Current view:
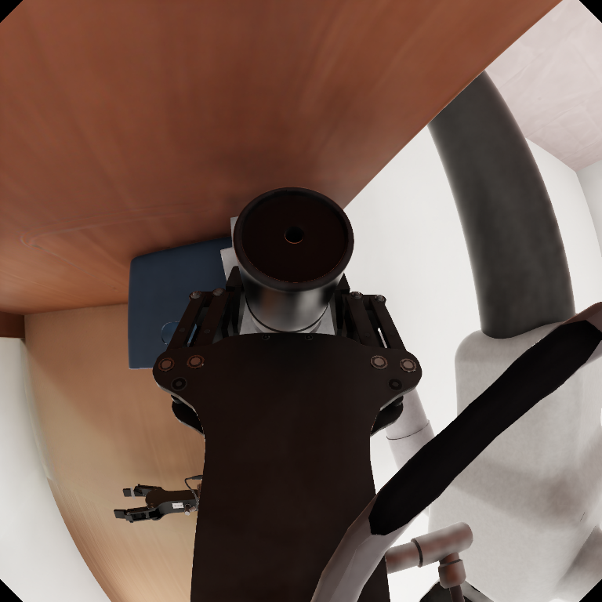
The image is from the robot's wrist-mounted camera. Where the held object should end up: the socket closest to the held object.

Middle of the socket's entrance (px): (286, 311)
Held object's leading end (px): (286, 302)
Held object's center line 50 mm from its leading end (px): (290, 264)
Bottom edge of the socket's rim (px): (286, 346)
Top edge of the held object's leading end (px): (285, 267)
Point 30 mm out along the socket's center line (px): (284, 321)

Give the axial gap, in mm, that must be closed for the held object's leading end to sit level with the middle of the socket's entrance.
Can't tell exactly from nearly end-on: about 6 to 24 mm. A look from the side would settle it.
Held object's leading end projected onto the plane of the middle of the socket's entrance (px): (286, 300)

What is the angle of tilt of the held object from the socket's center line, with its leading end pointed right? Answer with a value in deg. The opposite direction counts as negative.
-3

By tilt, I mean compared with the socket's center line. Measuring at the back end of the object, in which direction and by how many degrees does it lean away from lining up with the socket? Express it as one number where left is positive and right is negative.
-3°

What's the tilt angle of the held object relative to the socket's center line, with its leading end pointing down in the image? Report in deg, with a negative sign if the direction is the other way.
25

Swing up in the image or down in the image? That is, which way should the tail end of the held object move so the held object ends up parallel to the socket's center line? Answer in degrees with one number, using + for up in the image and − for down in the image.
-25

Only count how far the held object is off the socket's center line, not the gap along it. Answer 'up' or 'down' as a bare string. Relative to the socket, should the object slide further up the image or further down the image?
down

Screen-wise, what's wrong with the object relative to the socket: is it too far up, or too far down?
It's too far up on the screen.
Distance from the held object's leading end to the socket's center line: 6.7 mm
